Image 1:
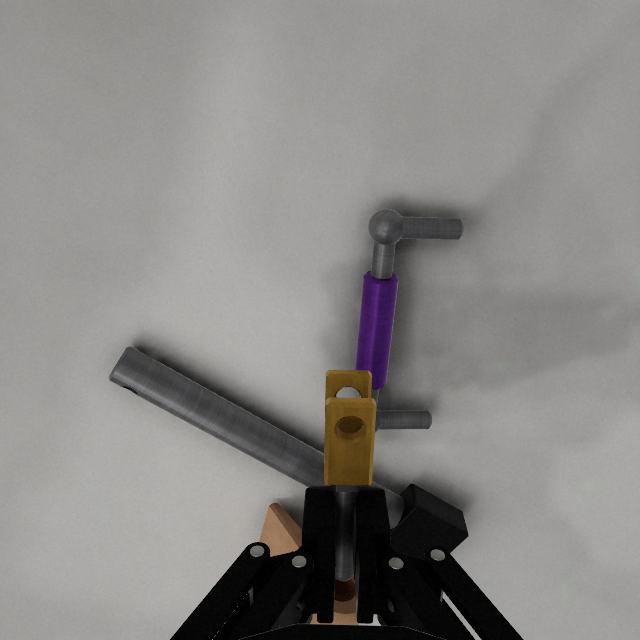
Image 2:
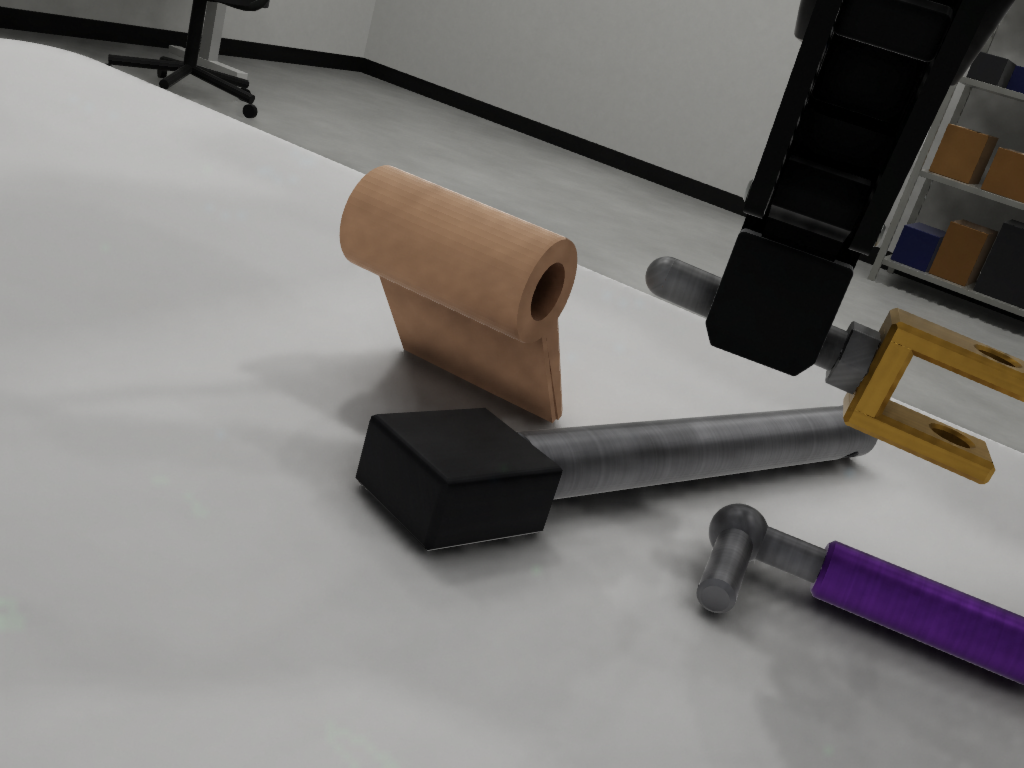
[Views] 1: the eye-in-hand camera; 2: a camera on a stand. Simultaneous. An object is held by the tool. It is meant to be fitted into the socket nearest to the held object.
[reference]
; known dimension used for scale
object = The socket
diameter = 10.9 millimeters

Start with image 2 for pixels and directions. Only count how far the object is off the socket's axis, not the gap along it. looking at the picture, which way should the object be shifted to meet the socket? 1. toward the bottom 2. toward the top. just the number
1
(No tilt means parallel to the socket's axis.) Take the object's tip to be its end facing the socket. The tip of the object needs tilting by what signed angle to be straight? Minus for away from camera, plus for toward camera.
-14°
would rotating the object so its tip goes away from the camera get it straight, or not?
yes
